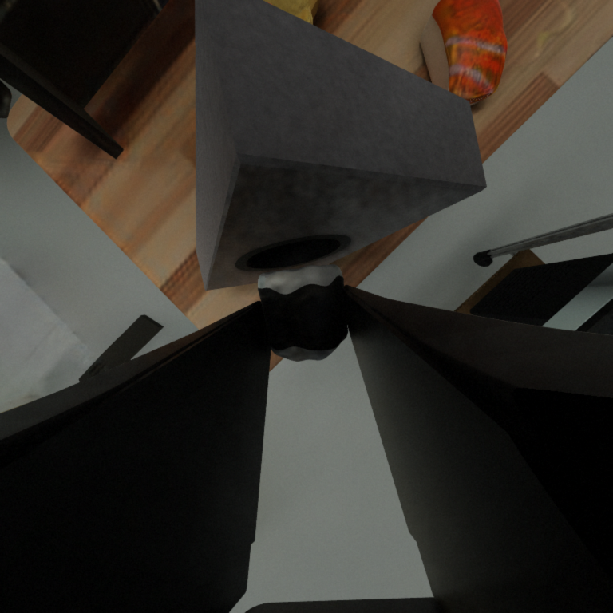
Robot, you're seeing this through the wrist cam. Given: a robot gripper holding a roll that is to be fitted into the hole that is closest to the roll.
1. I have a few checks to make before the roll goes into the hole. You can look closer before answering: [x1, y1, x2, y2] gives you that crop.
[220, 200, 380, 360]
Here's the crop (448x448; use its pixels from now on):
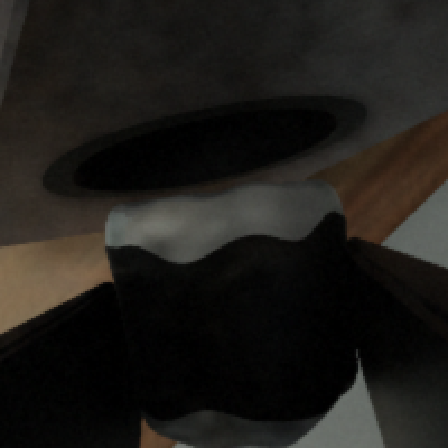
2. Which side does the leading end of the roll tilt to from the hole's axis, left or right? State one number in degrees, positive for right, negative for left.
4
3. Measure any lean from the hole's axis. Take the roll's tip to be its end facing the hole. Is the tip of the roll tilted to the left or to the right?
The tip is tilted to the right.
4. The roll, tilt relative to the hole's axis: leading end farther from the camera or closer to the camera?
closer
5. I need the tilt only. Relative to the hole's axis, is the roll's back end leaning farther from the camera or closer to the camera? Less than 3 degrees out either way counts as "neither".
farther
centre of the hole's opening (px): (206, 156)
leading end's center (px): (217, 190)
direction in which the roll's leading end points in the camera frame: [-0.14, -0.98, -0.11]
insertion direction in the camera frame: [-0.22, -0.98, -0.02]
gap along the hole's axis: 5 mm
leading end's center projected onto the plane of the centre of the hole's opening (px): (209, 154)
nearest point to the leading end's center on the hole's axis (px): (214, 192)
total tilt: 7 degrees
